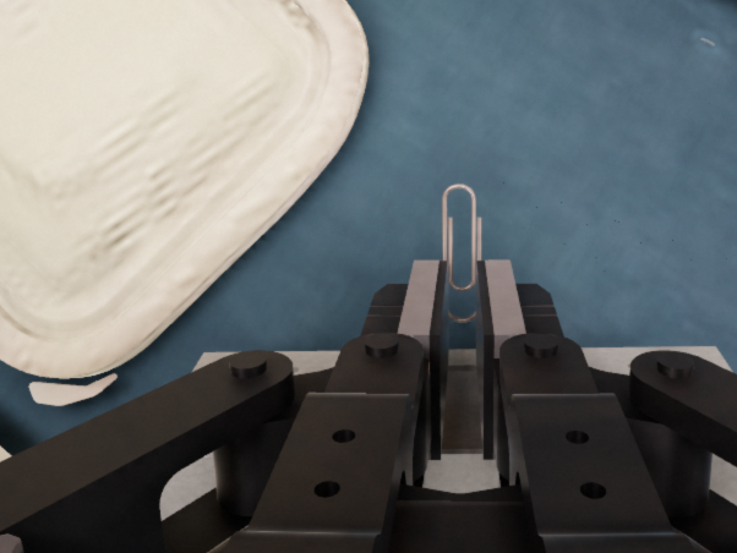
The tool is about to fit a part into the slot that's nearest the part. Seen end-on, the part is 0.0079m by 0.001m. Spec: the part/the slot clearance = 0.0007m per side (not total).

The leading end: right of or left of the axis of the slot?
right

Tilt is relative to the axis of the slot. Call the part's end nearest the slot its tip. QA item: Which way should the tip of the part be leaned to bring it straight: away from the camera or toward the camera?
The tip should be leaned 8° away from the camera.

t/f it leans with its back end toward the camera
false

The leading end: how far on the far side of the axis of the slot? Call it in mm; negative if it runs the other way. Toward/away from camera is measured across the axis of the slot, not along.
2

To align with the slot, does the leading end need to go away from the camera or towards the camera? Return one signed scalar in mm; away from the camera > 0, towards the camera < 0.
-2

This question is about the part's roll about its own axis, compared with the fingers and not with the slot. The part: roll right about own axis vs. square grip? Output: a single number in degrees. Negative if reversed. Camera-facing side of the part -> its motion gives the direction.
0

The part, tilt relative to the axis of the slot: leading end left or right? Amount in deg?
0 degrees
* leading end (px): (462, 322)
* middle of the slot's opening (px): (454, 368)
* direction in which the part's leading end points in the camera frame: [0.01, 0.99, 0.14]
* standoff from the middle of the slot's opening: 9 mm
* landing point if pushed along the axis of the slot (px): (462, 364)
